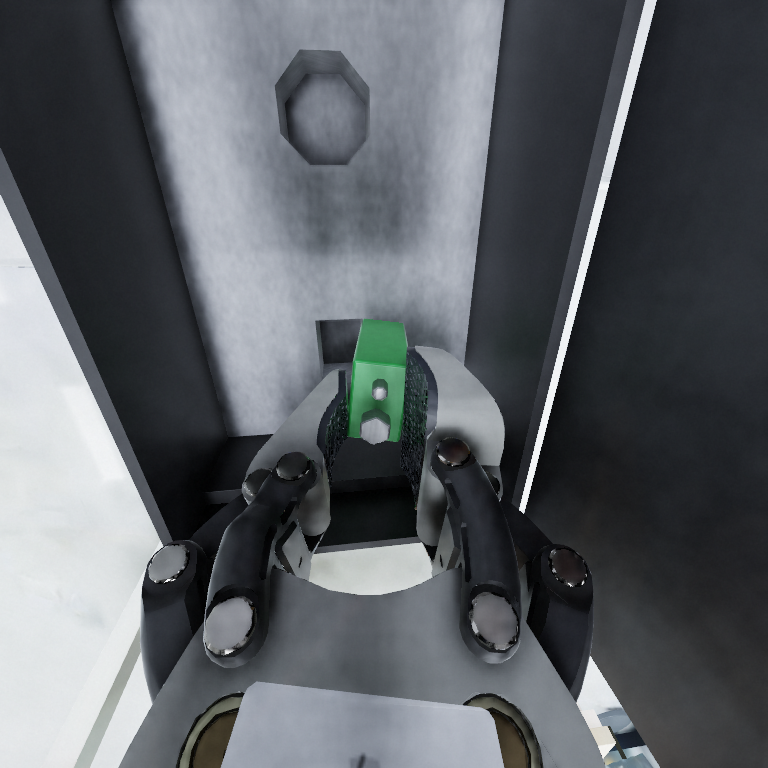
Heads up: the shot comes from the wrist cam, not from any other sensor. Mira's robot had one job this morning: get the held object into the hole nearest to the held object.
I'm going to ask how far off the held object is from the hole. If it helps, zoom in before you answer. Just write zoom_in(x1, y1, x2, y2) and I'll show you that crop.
zoom_in(270, 260, 460, 450)
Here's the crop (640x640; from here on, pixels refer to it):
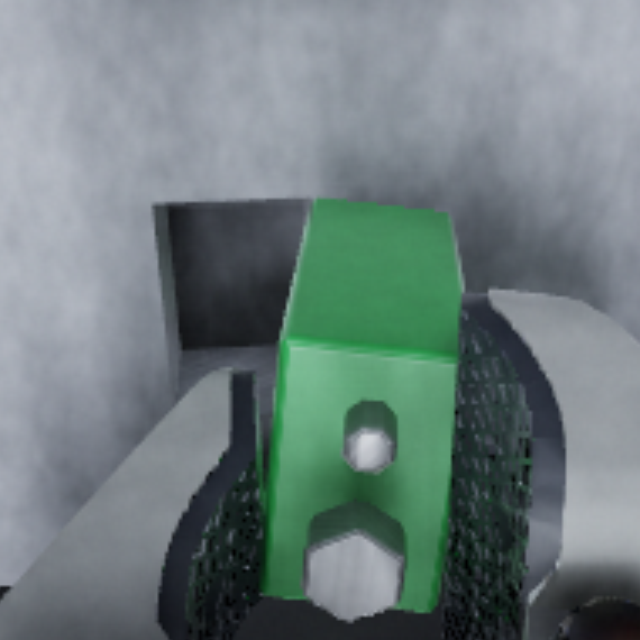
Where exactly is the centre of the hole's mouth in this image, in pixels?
(240, 312)
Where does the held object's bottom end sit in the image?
(370, 308)
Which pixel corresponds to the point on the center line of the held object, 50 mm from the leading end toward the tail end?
(362, 486)
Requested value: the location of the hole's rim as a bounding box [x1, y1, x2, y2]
[150, 196, 320, 420]
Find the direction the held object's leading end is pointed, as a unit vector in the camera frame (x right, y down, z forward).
[0.00, -0.44, 0.90]
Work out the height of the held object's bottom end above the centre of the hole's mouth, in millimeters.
2.8 mm
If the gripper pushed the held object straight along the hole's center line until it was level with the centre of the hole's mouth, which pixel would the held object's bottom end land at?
(367, 300)
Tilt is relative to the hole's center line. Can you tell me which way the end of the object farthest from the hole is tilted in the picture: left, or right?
Left
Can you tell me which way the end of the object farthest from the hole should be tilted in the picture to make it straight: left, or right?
Right
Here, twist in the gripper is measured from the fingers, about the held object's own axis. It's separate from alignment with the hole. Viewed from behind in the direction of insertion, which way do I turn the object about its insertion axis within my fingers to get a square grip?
Anticlockwise
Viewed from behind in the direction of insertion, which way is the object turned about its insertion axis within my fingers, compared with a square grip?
Clockwise
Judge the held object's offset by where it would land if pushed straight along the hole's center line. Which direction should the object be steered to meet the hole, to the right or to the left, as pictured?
It should be steered to the left.
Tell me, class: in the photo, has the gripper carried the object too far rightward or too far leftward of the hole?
It has carried it too far rightward.
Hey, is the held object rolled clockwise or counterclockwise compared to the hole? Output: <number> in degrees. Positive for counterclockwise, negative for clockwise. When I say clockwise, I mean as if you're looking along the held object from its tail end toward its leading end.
-7
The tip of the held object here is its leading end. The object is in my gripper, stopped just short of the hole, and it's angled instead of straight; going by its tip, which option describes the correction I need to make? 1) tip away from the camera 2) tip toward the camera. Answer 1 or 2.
2
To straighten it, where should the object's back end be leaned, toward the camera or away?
It should be leaned away from the camera.
